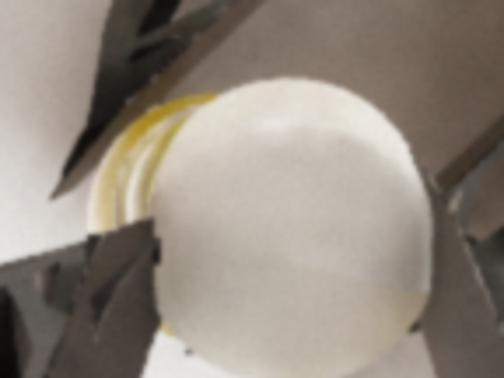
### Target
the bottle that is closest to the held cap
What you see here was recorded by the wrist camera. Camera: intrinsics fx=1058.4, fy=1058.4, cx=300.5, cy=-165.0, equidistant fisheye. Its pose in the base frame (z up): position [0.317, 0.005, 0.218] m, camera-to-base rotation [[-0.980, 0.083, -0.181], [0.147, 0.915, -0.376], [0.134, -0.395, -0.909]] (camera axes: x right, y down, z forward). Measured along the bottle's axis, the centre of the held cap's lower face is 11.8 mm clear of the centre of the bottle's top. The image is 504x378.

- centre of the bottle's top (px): [239, 211]

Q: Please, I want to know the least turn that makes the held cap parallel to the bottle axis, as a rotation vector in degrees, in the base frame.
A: [23, -9, 0]
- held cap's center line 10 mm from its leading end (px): [289, 238]
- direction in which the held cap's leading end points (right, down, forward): [-0.03, -0.01, 1.00]
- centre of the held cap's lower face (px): [287, 206]

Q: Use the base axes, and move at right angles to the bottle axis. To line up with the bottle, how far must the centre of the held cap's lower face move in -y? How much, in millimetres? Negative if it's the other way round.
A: 0.7
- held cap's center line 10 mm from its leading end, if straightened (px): [298, 200]
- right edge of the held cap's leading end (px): [420, 209]
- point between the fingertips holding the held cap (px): [287, 209]

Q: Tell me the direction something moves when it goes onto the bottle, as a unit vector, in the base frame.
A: [0.00, 0.00, -1.00]

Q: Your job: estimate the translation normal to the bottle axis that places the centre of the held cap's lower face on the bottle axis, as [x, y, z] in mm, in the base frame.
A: [4.7, -0.7, 0.0]

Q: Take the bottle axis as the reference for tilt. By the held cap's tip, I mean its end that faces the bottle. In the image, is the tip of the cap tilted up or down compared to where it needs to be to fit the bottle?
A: up

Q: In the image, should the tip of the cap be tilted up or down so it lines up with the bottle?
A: down
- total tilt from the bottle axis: 25°
